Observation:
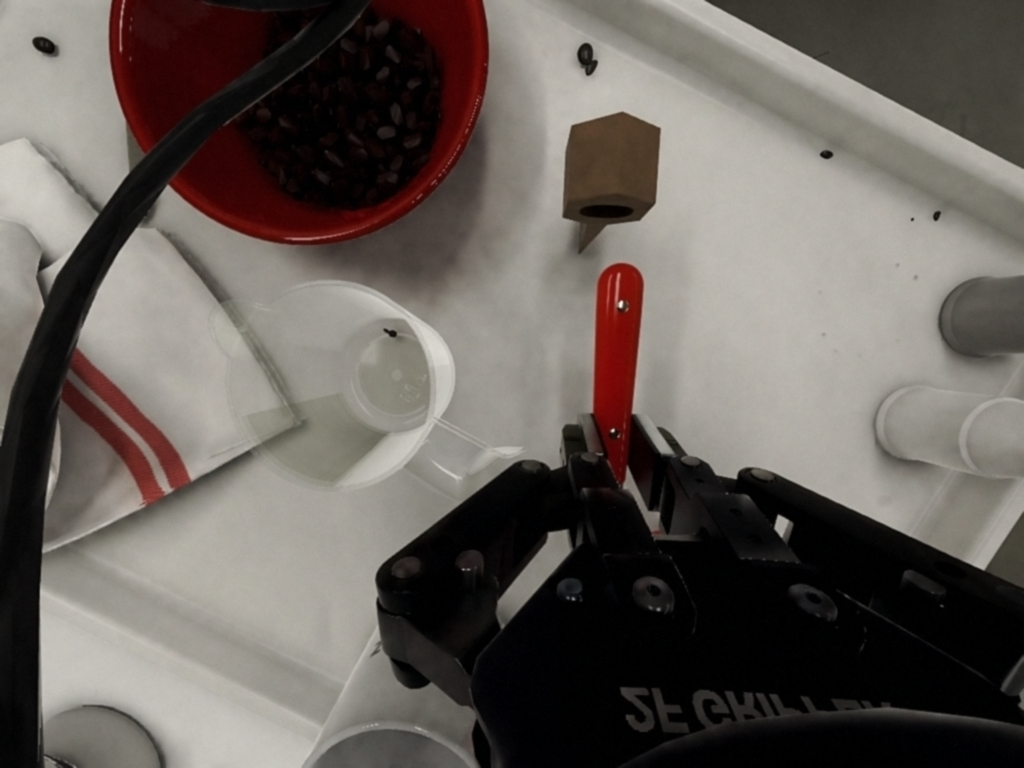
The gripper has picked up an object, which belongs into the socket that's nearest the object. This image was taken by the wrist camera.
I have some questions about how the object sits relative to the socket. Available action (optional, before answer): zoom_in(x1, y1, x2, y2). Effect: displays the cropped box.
zoom_in(470, 120, 760, 410)
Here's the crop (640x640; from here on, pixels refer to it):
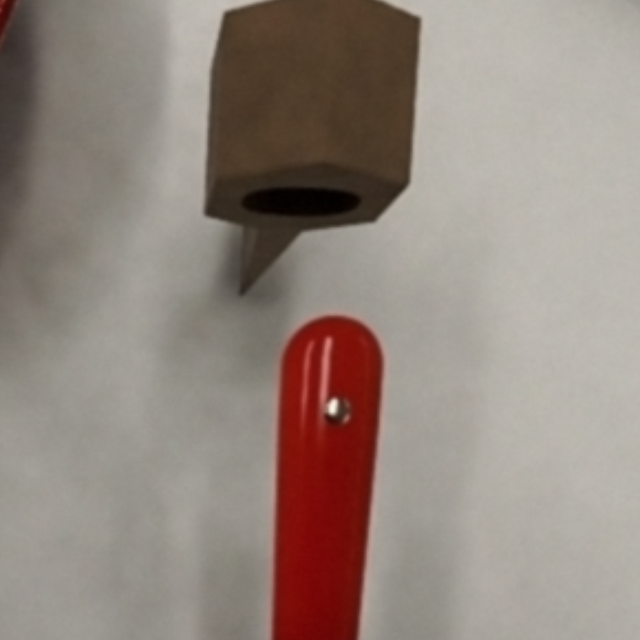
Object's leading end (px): (334, 315)
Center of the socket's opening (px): (300, 202)
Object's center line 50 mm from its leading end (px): (316, 600)
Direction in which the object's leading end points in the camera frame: [0.03, -0.99, -0.14]
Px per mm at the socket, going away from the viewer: 1.9
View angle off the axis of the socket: 71°
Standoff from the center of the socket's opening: 21.0 mm
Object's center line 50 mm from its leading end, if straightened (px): (317, 602)
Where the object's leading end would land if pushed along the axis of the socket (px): (342, 190)
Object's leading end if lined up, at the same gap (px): (293, 322)
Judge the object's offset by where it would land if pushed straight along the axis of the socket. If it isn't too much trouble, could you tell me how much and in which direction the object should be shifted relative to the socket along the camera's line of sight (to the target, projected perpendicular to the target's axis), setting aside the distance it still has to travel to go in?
5.2 mm away from the camera
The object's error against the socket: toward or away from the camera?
Toward
